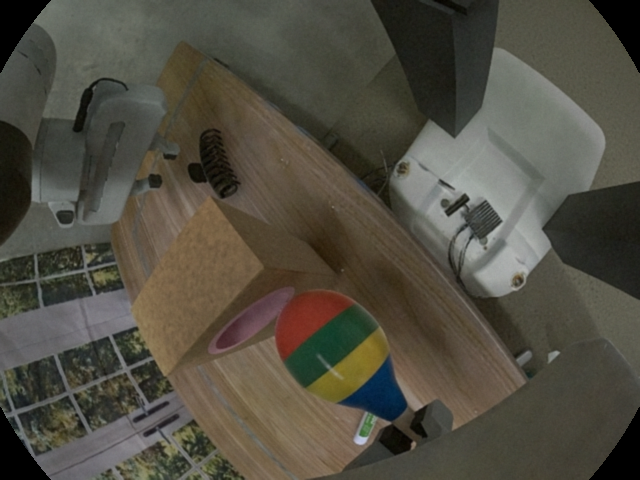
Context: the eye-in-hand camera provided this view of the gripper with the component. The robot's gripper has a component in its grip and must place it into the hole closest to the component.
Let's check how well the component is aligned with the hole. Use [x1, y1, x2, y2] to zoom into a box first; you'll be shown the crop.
[110, 120, 440, 450]
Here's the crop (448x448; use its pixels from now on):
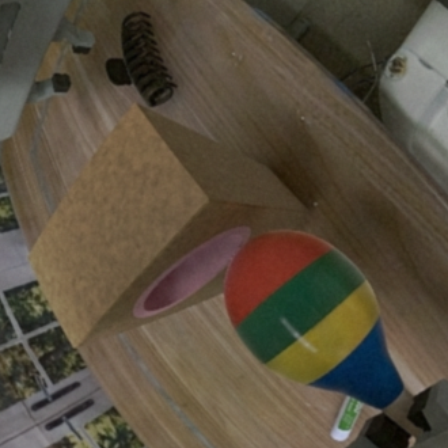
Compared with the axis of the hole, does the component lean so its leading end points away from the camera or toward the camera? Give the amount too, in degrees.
Away, 4.2°
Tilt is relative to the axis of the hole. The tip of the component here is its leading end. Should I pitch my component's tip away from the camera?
No.
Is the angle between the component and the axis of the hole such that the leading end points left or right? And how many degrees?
Right, 0.4°
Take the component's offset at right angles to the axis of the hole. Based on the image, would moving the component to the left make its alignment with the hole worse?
No
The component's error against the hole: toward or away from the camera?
Toward
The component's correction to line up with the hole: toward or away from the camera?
Away
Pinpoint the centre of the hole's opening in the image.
[194, 274]
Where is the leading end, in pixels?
[245, 245]
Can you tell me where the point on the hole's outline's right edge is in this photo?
[241, 237]
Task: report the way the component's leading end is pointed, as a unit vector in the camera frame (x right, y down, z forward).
[-0.66, -0.65, 0.37]
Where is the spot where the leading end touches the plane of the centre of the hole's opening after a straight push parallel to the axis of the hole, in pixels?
[233, 230]
